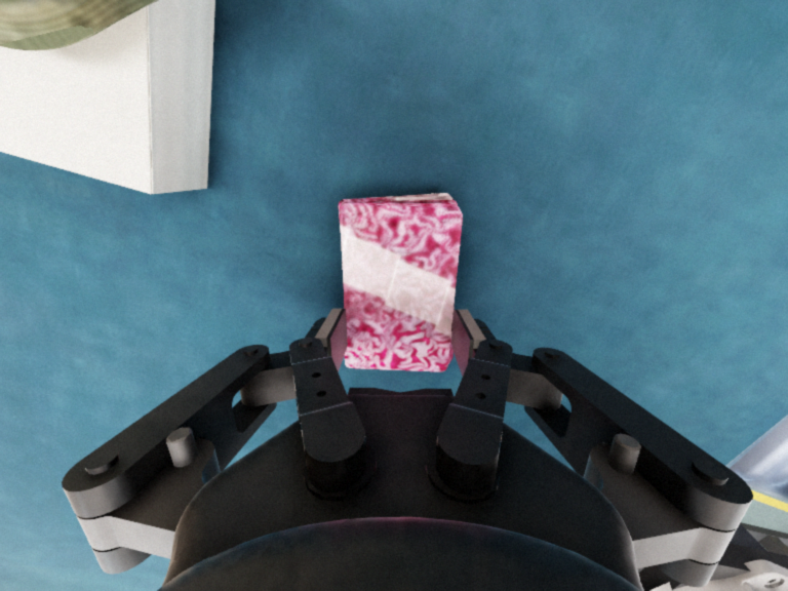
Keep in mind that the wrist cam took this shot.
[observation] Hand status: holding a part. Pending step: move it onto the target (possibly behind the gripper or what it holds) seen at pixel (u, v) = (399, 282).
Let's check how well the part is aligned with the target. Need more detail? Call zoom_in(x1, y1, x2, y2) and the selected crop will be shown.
zoom_in(260, 130, 560, 430)
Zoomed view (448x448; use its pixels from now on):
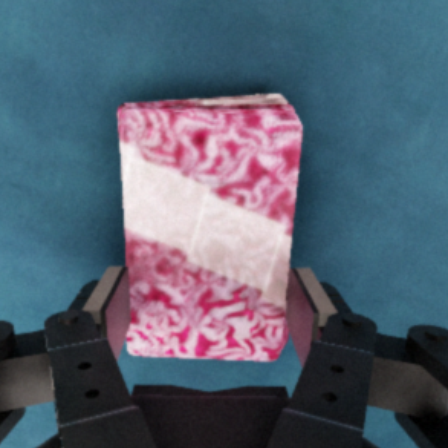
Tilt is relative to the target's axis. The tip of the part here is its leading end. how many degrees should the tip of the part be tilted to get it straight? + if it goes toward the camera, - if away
+6.8°
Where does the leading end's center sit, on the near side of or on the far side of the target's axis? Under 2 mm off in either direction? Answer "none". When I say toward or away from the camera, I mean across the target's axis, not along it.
none
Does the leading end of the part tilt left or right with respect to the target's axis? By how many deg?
Right, 0.6°
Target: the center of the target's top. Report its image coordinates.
[209, 227]
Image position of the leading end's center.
[209, 236]
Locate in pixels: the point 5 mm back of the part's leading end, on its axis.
[209, 240]
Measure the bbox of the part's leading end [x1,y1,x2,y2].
[117, 102, 295, 349]
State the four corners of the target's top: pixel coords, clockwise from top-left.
[118, 107], [294, 101], [282, 324], [141, 328]
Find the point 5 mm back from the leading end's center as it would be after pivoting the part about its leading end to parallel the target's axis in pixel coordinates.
[209, 242]
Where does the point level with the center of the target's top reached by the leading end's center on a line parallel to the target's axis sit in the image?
[208, 228]
